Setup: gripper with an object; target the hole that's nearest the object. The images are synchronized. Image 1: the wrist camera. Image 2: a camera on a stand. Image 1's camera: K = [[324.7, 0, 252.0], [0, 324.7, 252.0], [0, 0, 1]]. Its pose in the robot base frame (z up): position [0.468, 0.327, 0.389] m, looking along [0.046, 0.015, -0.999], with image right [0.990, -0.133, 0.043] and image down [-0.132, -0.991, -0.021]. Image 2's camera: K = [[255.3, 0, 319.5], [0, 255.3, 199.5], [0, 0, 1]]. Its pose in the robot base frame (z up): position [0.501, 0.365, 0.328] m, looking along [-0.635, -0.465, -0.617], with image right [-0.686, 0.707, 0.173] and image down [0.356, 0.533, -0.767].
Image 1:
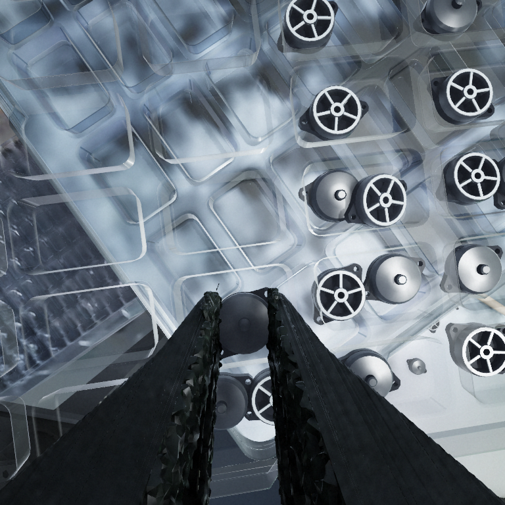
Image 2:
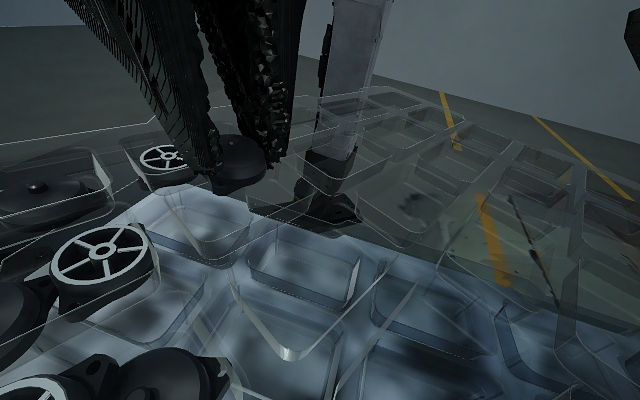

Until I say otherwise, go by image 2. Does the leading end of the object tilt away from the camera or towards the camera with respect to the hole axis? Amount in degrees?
Away, 4°
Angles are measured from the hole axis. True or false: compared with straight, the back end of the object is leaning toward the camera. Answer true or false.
true
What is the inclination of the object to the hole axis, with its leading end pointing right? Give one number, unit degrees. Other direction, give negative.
-2
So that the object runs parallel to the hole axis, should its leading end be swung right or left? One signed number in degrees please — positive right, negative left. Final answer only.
+2
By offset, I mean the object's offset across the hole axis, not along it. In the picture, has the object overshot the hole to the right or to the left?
It has overshot to the left.
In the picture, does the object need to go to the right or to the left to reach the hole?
It needs to go to the right.
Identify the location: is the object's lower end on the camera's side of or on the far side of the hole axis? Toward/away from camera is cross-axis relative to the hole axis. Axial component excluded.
Far side
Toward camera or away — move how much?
2 mm toward the camera.
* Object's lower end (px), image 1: [244, 321]
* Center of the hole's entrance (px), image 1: [236, 307]
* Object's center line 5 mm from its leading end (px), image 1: [244, 323]
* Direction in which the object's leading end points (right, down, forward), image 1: [-0.04, 0.10, 0.99]
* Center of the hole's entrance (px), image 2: [246, 188]
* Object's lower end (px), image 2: [234, 166]
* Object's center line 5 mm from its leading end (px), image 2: [234, 152]
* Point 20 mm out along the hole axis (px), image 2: [246, 128]
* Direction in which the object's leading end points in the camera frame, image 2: [-0.22, 0.72, 0.66]
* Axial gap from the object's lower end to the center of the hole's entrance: 7 mm
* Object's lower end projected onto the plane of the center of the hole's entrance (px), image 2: [234, 184]
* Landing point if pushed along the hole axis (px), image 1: [243, 317]
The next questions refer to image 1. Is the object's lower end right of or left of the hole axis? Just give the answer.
Right
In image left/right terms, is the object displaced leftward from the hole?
No
